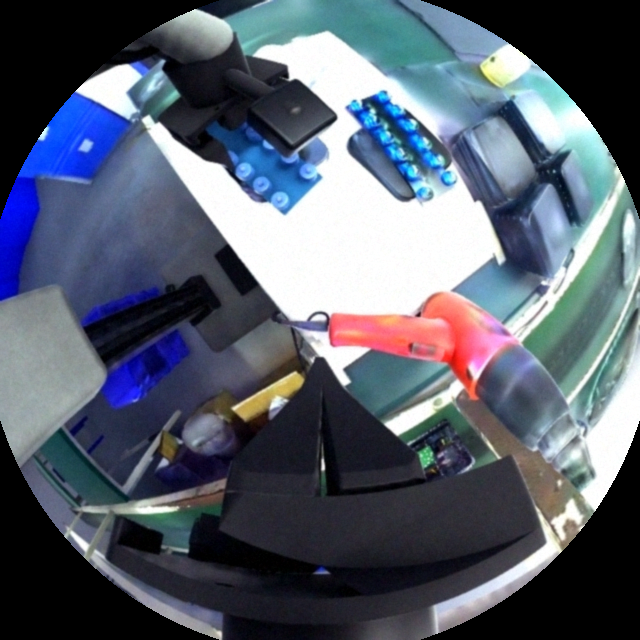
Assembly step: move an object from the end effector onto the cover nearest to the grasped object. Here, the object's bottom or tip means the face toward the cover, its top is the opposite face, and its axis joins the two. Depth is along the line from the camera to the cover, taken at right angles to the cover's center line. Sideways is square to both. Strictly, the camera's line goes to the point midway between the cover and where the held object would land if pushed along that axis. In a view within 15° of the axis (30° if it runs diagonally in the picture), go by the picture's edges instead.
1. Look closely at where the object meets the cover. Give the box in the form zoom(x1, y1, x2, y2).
zoom(120, 0, 380, 260)
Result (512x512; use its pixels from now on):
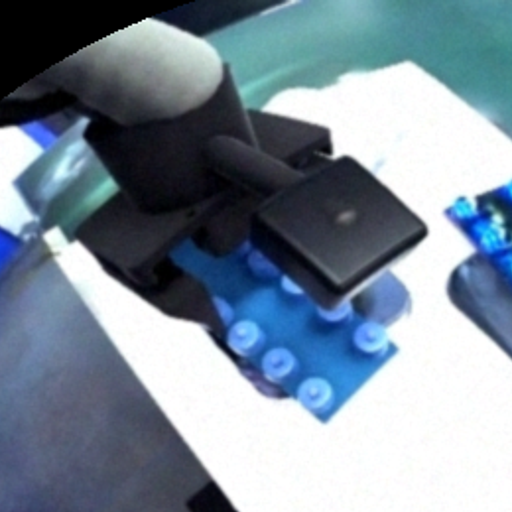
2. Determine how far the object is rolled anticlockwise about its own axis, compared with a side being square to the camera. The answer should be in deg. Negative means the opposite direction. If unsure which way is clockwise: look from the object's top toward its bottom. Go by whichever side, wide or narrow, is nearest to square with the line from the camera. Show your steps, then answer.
Across its bottom, its midline runs from (226, 342) to (297, 270)
Square to the camera, that would run from (218, 335) to (305, 278)
So it's rolled about 15° anticlockwise
=> 15
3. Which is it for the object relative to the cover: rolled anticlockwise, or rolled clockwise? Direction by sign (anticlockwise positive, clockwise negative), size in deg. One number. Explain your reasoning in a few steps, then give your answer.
Across its bottom, its midline runs from (226, 342) to (297, 270)
Matched to the cover, that would run from (221, 338) to (302, 275)
So it's rolled about 8° anticlockwise
=> 8
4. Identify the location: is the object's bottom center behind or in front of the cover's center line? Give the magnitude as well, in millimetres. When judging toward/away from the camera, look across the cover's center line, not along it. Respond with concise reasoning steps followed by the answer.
Bottom at (261, 305), cover at (293, 293)
Gap along the axis ≈ 16.4 mm
Pushed straight on, it lands at (267, 315)
Its miss has a component of 7.0 px toward the viewer
Scale that way ≈ 1.28 px/mm
Offset = 7.0 / 1.28 = 5.5 mm
=> in front, 5.5 mm
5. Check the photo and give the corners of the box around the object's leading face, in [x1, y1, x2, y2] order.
[144, 213, 399, 426]
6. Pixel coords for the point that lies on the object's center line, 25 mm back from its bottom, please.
(250, 290)
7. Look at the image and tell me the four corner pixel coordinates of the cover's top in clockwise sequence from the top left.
(177, 299), (314, 198), (423, 303), (274, 412)
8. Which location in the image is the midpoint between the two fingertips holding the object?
(256, 298)
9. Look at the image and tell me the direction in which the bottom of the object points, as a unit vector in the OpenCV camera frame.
[-0.03, -0.32, 0.95]
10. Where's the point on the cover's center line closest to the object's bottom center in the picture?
(288, 283)
